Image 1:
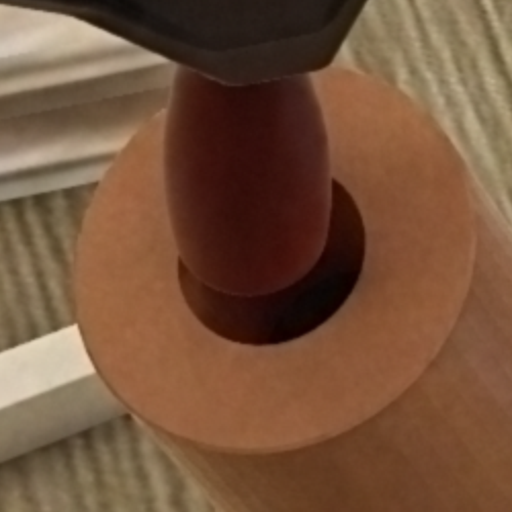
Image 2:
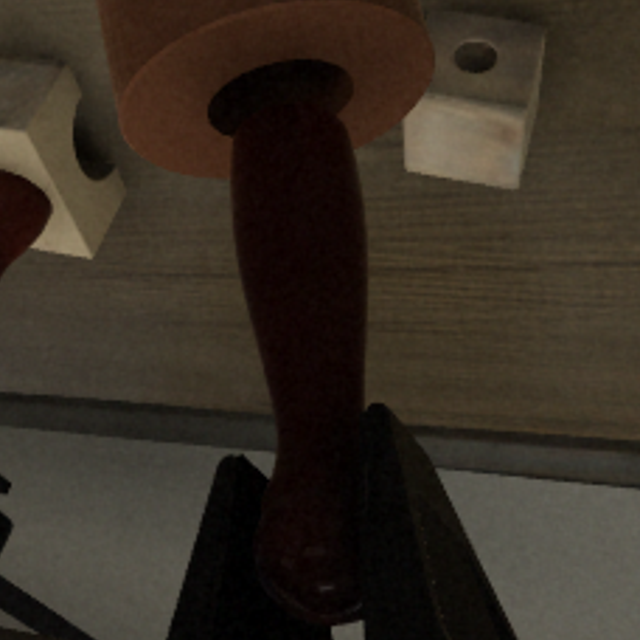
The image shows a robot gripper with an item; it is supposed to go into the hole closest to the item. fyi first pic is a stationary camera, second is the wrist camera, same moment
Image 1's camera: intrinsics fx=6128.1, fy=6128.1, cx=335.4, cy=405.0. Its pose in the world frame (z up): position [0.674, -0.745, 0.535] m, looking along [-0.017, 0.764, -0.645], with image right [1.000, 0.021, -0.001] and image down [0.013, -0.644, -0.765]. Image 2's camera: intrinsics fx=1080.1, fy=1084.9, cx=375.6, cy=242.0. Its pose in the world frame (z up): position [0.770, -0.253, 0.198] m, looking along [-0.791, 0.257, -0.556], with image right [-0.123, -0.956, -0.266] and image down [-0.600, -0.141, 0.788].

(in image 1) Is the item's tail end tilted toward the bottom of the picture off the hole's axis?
no
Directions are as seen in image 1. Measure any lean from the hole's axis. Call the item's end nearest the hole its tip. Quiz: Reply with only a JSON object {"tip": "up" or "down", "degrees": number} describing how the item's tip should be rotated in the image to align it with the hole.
{"tip": "up", "degrees": 6}
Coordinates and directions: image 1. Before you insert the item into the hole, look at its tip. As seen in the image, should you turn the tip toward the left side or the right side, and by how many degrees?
The right side, 16 degrees
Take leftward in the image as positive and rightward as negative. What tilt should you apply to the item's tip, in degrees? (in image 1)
-16°
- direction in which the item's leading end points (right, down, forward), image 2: [-0.12, -0.78, 0.61]
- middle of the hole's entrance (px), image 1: (271, 253)
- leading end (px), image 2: (291, 142)
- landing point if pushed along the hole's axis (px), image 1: (268, 253)
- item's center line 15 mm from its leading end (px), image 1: (247, 165)
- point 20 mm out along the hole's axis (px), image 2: (311, 219)
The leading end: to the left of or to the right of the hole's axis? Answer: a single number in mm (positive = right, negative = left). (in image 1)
0
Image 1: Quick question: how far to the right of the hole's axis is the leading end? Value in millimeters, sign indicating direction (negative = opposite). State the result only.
0
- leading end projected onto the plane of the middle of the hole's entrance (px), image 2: (281, 103)
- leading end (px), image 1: (250, 230)
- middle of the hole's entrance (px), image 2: (281, 102)
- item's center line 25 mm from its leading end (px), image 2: (303, 276)
